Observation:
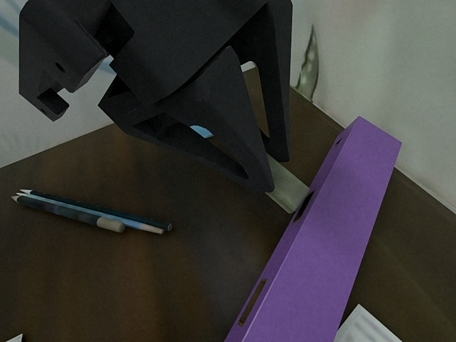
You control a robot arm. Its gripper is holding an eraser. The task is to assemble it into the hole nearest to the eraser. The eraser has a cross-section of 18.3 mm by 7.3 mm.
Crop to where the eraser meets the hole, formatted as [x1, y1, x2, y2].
[230, 150, 330, 250]
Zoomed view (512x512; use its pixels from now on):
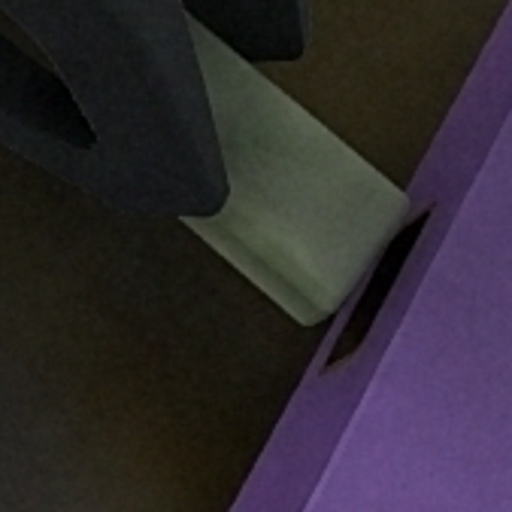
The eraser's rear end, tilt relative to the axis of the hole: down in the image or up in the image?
Up
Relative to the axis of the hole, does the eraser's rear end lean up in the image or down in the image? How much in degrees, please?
Up, 5 degrees
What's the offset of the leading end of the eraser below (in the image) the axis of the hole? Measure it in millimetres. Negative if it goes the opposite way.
-1.1
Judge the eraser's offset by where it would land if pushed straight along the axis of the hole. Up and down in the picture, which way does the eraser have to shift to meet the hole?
Down
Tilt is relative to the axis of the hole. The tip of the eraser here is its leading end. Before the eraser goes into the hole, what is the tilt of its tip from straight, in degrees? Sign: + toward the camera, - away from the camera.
+2°
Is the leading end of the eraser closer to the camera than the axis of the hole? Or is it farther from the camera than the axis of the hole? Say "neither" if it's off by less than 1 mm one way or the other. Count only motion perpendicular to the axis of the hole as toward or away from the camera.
Closer
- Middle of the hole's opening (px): (377, 288)
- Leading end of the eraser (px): (363, 266)
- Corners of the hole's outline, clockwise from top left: (394, 234), (434, 206), (358, 349), (320, 370)
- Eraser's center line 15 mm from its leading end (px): (257, 176)
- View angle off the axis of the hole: 77 degrees
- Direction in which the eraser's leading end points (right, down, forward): [0.75, 0.65, -0.15]
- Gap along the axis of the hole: 3.1 mm
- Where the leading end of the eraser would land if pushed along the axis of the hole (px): (386, 283)
